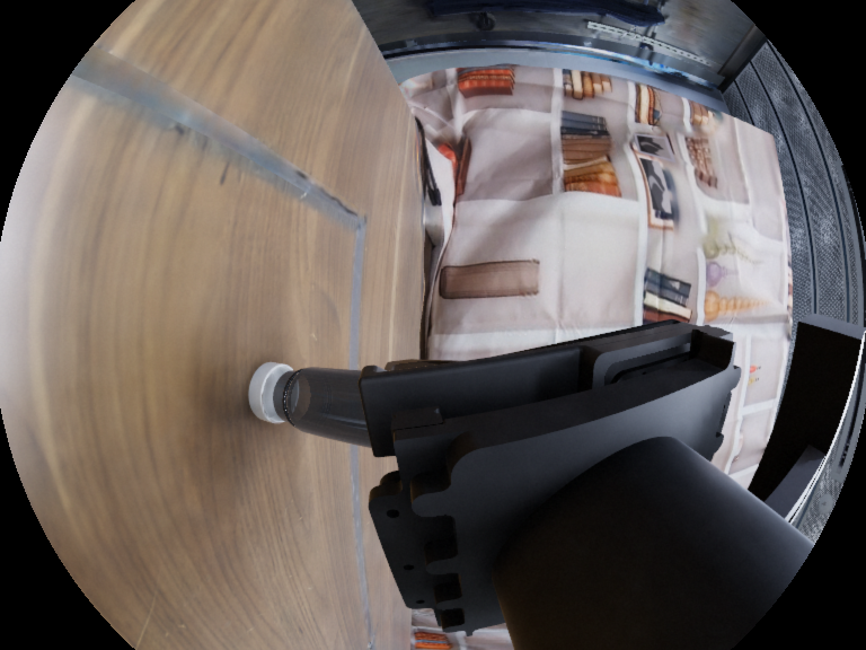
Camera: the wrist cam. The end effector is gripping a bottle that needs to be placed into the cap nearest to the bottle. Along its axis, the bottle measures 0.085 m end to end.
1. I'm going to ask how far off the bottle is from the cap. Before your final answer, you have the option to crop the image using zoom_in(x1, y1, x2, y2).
zoom_in(230, 280, 400, 450)
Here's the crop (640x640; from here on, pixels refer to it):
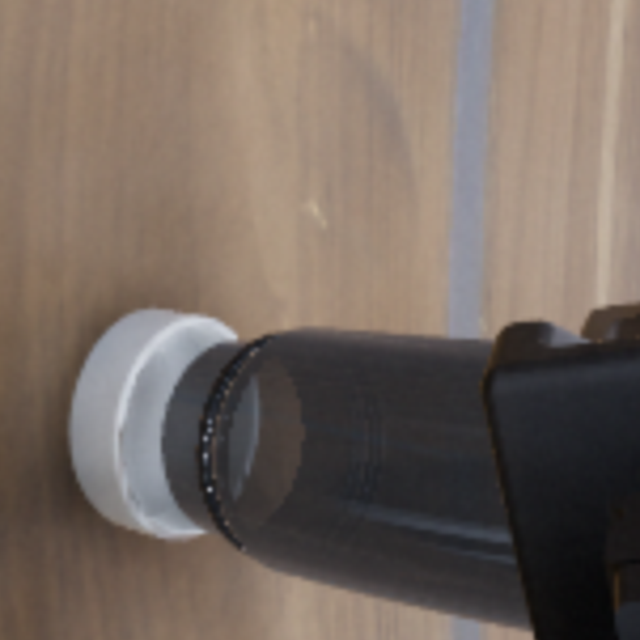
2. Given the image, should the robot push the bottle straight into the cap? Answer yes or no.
No. Tilt the bottle's rear end 9 deg farther from the camera, pivoting on its leading end. Then push it straight in.
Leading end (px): (236, 438)
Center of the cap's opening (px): (194, 430)
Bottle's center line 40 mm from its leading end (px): (441, 473)
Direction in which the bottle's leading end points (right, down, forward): [-0.93, 0.02, 0.36]
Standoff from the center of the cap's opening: 8.5 mm
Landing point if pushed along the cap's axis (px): (194, 428)
